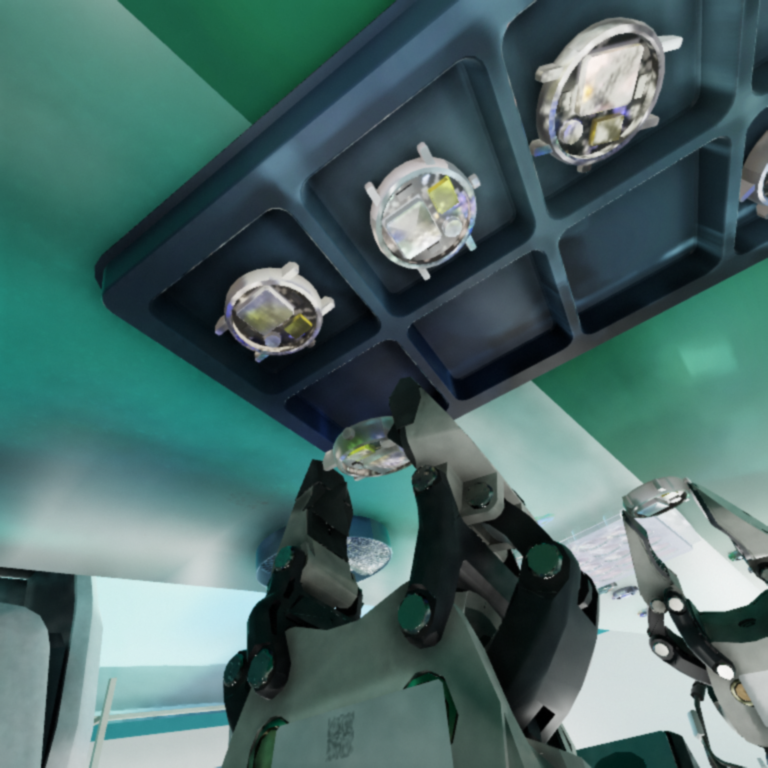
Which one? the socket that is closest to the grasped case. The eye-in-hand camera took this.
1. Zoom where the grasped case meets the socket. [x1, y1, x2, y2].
[200, 170, 550, 520]
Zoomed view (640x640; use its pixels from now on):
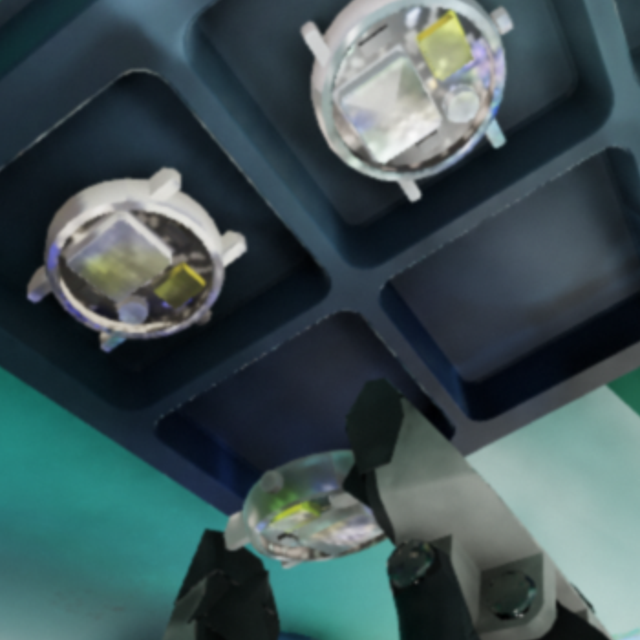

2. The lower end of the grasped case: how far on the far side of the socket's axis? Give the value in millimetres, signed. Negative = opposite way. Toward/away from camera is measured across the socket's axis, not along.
-15.2

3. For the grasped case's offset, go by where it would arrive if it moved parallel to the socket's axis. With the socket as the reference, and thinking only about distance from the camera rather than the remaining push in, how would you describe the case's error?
Closer to the camera than the target

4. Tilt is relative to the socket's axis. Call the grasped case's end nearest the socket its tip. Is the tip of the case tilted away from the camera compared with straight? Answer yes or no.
no

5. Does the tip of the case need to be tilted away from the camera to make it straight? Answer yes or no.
yes

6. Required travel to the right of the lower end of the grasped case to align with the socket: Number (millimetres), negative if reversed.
+0.5

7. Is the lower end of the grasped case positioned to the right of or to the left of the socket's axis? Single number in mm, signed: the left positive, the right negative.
+0.5
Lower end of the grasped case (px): (324, 488)
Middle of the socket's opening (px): (313, 431)
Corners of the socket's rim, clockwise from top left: (143, 428), (351, 302), (461, 434), (284, 527)
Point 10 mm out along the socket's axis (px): (319, 460)
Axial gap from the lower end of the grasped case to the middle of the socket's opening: 30.0 mm
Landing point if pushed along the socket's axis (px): (302, 394)
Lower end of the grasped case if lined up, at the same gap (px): (334, 524)
